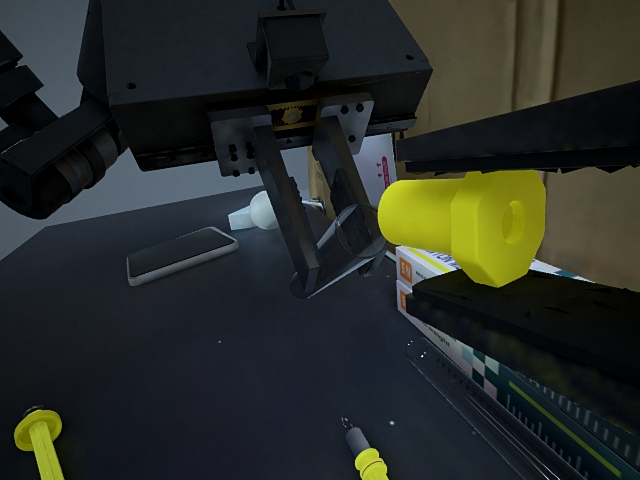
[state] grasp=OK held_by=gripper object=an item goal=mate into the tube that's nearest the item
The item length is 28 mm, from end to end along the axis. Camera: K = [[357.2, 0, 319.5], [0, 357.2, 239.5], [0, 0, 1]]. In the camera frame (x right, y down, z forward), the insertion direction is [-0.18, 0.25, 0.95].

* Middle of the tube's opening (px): (362, 230)
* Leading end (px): (400, 212)
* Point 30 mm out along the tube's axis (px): (398, 197)
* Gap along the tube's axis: 28 mm
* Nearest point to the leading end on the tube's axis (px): (396, 200)
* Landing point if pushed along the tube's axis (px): (366, 240)
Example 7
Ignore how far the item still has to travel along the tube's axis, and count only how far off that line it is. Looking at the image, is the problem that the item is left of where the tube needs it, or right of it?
It's right of it.
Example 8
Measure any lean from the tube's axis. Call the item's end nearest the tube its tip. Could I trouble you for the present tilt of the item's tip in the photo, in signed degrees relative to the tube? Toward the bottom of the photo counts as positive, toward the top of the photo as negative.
-19°
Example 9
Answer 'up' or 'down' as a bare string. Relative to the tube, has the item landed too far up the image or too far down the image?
down
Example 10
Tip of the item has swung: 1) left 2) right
1
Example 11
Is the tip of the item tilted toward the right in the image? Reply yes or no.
no
